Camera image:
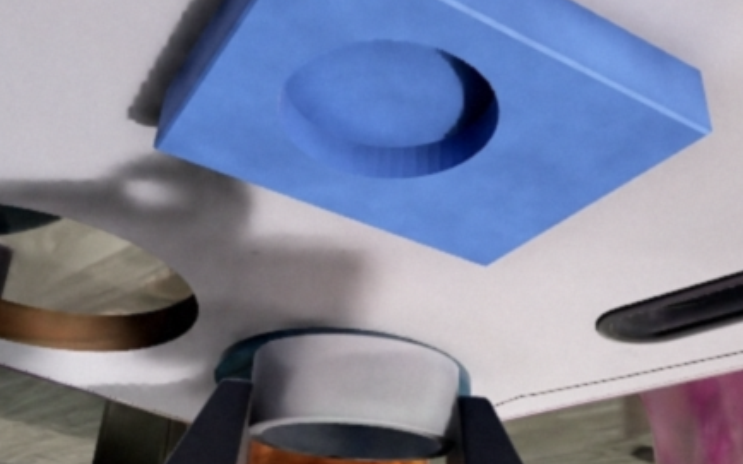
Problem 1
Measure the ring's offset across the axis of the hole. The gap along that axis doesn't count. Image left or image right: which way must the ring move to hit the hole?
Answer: Image right
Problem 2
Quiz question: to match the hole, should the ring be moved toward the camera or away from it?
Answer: Toward it
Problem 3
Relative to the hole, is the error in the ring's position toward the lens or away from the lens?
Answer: Away from the lens
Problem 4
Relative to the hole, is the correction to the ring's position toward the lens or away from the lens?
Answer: Toward the lens
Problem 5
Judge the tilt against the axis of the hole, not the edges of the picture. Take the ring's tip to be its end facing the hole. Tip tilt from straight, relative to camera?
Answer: 5° toward the camera.
